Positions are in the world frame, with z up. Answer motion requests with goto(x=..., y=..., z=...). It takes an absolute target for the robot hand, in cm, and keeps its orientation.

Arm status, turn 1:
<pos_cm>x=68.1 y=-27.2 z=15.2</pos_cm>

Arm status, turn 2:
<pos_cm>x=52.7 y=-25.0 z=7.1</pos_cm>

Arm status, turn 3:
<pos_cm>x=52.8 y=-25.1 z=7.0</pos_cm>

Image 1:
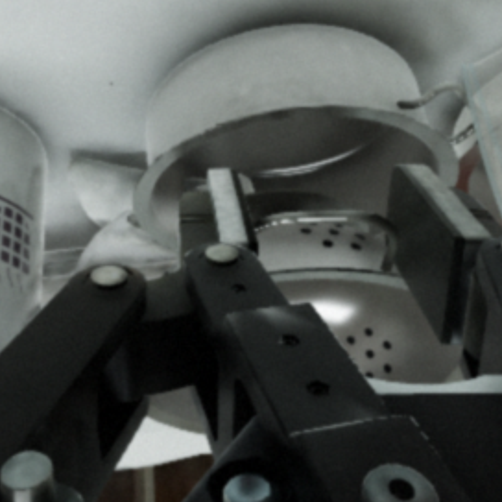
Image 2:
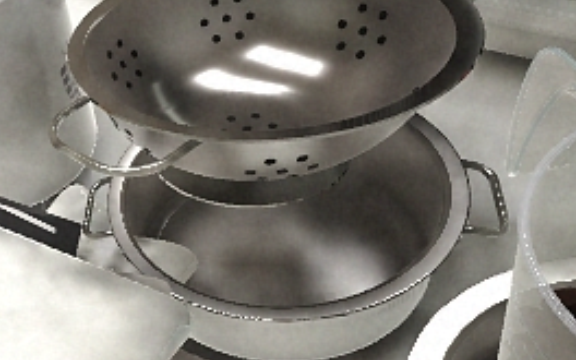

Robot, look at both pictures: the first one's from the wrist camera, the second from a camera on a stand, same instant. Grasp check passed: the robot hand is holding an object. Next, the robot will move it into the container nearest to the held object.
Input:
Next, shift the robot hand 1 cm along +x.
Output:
goto(x=53.8, y=-25.1, z=7.0)

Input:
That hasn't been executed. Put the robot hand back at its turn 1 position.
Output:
goto(x=68.1, y=-27.2, z=15.2)
